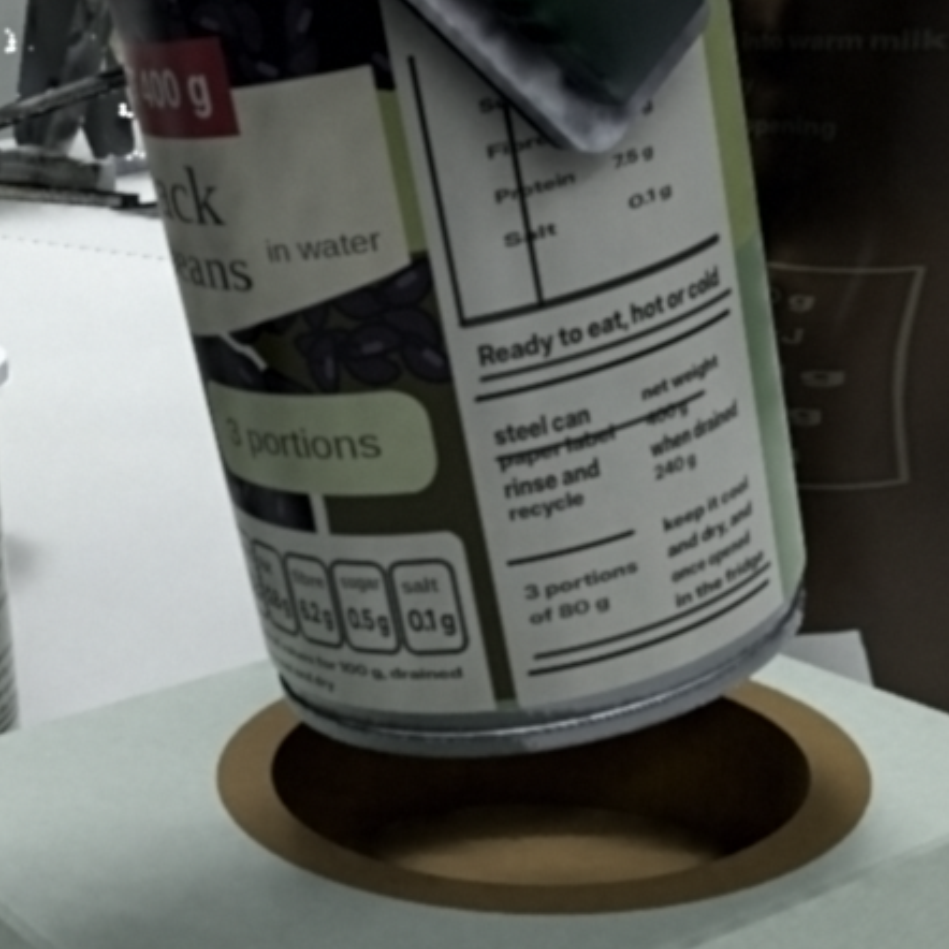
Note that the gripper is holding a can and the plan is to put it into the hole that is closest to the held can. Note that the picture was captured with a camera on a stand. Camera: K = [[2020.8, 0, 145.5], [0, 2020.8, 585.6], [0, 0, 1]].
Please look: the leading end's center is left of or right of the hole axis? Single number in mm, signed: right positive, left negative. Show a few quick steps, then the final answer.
Leading end at (534, 632), hole at (534, 761)
Gap along the axis ≈ 20.1 mm
Pushed straight in, it lands at (535, 765)
Its miss has a component of 1.6 px right
Scale that way ≈ 7.18 px/mm
Offset = 1.6 / 7.18 = 0.2 mm
Answer: 0.2
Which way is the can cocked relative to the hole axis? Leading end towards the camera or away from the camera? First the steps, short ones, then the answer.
If it were straight, the can would be seen about 69° from end-on
It's seen about 66° from end-on
Its top leans 69 - 66 = 3° towards the camera, so its leading end points away from the camera
Answer: away
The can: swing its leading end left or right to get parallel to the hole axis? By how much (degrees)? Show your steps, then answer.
Leading end at (534, 632)
50 mm back along its center line: (468, 285)
If it were straight, that would be at (532, 272)
The difference has a component of 63.6 px left
At about 7.81 px/mm, that's 63.6 / 7.81 = 8.1 mm
Its top leans asin(8.1 / 50) = 9° that way, so its leading end points right
Answer: 9 deg left
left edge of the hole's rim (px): (272, 759)
